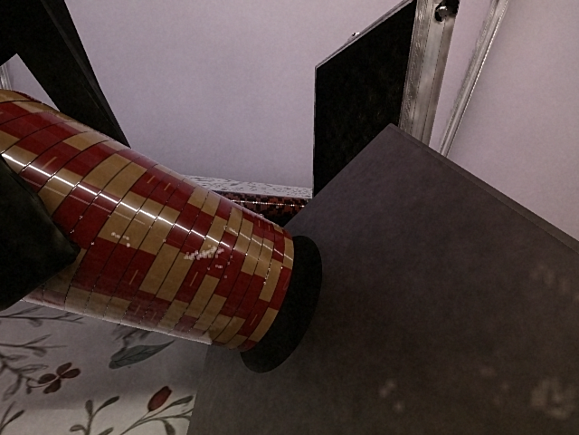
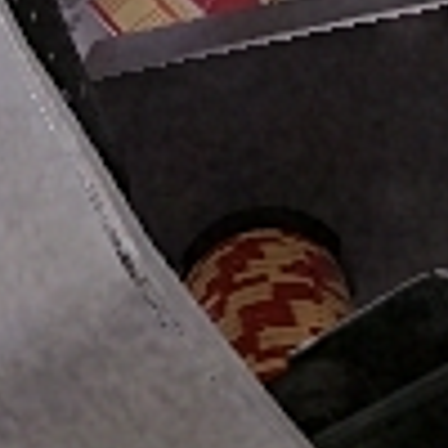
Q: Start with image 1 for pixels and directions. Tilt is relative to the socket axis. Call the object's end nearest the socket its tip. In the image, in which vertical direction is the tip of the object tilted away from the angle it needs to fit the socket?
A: Up

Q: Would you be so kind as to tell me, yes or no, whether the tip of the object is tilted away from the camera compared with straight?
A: No

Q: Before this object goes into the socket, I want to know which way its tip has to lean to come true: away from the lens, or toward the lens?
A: Away from the lens

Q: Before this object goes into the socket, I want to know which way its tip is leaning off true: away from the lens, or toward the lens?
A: Toward the lens

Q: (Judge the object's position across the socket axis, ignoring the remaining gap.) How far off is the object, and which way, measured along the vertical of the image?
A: 1.0 mm toward the top

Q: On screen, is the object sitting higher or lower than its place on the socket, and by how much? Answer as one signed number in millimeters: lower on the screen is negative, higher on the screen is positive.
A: +1.0 mm
